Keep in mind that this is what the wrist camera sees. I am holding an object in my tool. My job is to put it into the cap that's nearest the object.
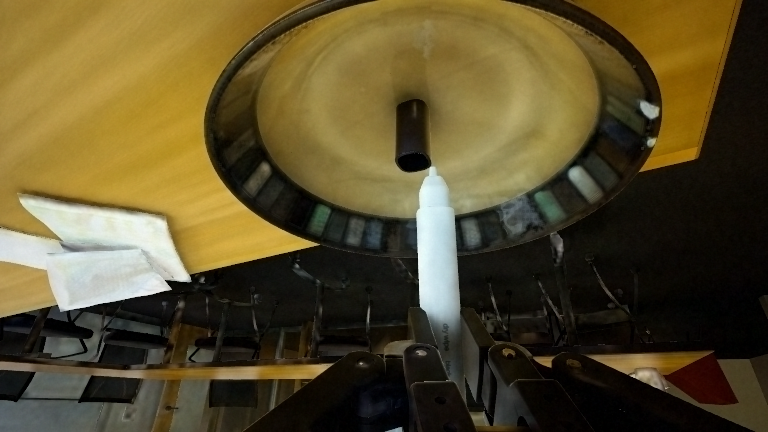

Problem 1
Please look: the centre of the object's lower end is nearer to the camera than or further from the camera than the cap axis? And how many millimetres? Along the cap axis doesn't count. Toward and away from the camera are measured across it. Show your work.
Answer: Leading end at (432, 166), cap at (413, 162)
Gap along the axis ≈ 2.5 mm
Pushed straight in, it lands at (432, 162)
Its miss has a component of 1.4 px further from the camera
Scale that way ≈ 1.13 px/mm
Offset = 1.4 / 1.13 = 1.2 mm
=> 1.2 mm further
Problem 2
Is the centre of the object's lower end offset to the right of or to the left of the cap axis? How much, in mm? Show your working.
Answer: Leading end at (432, 166), cap at (413, 162)
Gap along the axis ≈ 2.5 mm
Pushed straight in, it lands at (432, 162)
Its miss has a component of 19.2 px to the right
Scale that way ≈ 1.95 px/mm
Offset = 19.2 / 1.95 = 9.8 mm
=> 9.8 mm right
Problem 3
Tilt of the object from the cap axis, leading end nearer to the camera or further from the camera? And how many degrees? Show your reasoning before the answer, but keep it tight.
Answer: Leading end at (432, 166)
50 mm back along its center line: (437, 262)
If it were straight, that would be at (437, 258)
The difference has a component of 4.8 px further from the camera
At about 0.75 px/mm, that's 4.8 / 0.75 = 6.4 mm
Its rear end leans asin(6.4 / 50) = 7° that way, so its leading end points nearer to the camera
=> 7 degrees nearer
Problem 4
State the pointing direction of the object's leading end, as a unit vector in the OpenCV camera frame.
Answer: [0.00, -0.94, 0.34]
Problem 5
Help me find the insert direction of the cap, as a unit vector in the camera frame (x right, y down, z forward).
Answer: [0.02, -0.89, 0.45]
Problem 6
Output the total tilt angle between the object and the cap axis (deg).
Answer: 7
